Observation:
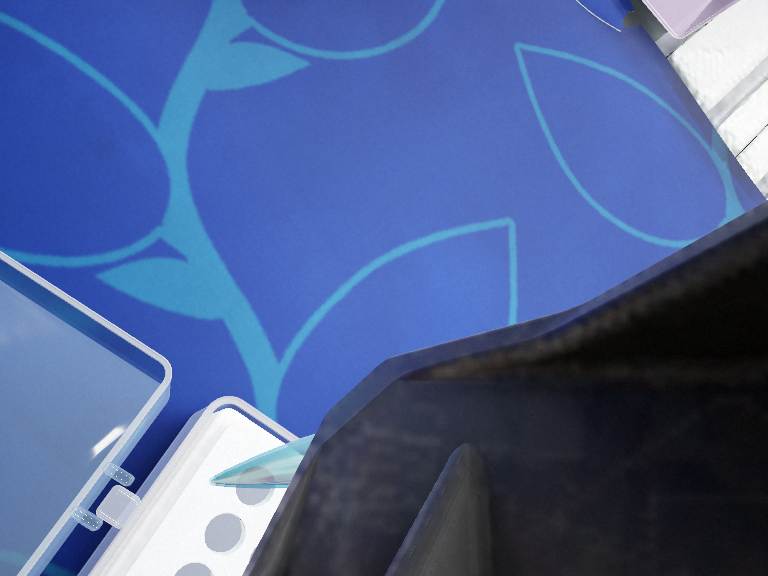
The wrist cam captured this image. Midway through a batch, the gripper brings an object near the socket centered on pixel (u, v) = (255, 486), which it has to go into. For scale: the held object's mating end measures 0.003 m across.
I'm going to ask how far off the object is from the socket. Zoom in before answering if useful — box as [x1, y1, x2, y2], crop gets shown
[110, 326, 360, 576]
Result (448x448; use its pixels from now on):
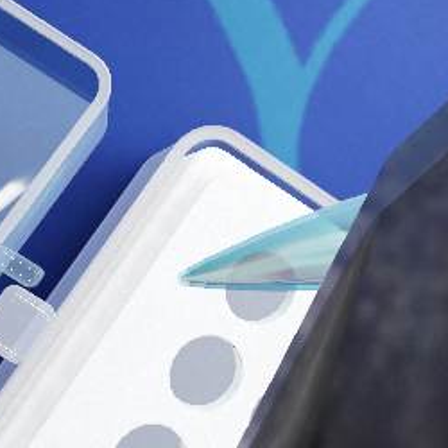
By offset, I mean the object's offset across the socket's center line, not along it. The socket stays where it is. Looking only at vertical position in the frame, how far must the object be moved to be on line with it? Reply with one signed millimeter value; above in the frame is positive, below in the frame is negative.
-1.8 mm
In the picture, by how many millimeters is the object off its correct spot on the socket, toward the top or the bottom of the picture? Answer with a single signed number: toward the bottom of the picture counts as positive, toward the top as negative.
-1.8 mm
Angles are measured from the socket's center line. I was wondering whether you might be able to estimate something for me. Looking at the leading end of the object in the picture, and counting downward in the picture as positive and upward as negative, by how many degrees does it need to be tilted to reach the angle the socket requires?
-7°
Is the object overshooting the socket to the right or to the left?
left
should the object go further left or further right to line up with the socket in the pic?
further right
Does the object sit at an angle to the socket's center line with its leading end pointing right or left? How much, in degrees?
Left, 11 degrees
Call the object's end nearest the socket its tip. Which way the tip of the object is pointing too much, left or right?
It points too much to the left.
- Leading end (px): (183, 278)
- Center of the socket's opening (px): (260, 288)
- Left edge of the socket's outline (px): (225, 289)
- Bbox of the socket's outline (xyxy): [225, 252, 294, 324]
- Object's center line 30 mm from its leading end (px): (296, 255)
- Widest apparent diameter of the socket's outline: 74 px
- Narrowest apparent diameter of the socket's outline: 67 px
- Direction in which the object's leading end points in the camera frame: [-0.53, 0.30, 0.79]
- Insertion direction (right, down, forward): [-0.37, 0.20, 0.91]
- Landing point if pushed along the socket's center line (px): (176, 274)
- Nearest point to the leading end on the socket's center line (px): (271, 293)
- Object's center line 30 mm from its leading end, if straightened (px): (230, 304)
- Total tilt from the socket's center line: 13 degrees
